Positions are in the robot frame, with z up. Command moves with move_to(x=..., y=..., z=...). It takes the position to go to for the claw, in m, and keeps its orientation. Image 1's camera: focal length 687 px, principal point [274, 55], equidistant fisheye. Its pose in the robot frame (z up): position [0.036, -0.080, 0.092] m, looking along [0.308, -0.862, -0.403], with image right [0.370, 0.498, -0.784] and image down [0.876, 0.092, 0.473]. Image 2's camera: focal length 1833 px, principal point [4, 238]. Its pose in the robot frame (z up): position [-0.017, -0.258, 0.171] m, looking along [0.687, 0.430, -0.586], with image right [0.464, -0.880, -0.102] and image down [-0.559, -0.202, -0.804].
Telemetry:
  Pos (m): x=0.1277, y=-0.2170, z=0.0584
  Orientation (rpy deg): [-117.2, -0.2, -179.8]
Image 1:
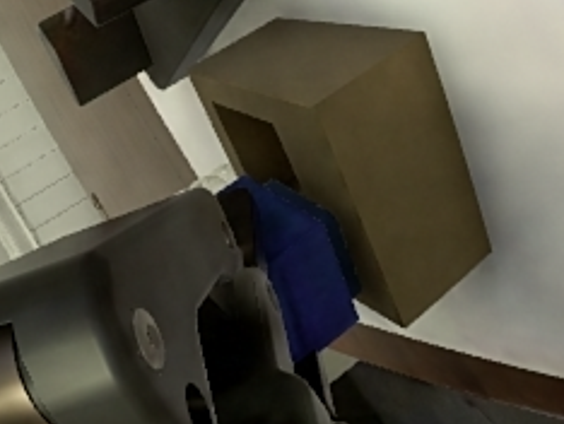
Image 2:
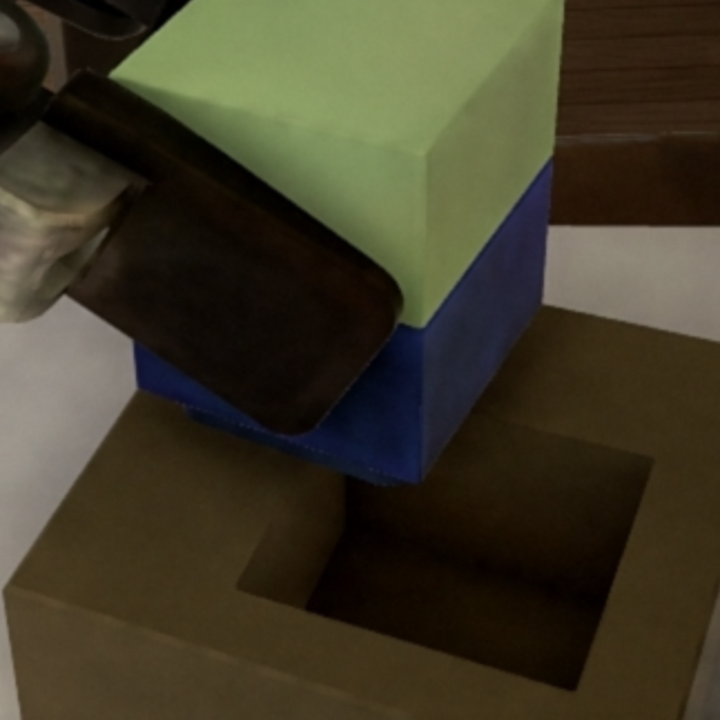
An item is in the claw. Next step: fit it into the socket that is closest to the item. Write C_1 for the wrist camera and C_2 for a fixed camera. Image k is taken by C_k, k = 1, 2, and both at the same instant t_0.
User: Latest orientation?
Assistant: [-117.2, -0.2, -179.8]
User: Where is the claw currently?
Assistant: x=0.1277, y=-0.2170, z=0.0584
